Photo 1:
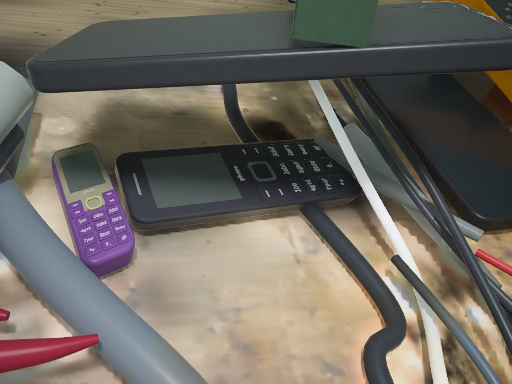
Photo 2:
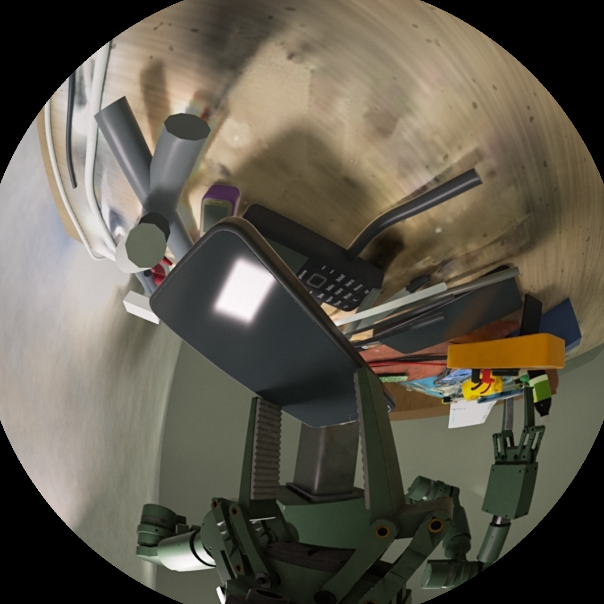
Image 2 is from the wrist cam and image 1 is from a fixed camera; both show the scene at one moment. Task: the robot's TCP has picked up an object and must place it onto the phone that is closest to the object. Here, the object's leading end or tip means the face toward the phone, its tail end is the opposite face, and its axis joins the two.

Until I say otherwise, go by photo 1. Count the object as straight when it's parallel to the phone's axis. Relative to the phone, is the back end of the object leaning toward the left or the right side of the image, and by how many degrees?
Toward the left side, 15 degrees
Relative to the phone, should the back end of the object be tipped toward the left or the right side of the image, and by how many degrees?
Toward the right side, 15 degrees
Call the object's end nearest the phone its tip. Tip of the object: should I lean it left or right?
Left.
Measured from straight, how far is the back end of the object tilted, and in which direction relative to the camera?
12°, away from the camera
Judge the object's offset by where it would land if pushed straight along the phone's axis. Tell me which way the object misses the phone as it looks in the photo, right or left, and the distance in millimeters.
Right, 3.8 millimeters
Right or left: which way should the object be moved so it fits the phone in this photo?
left
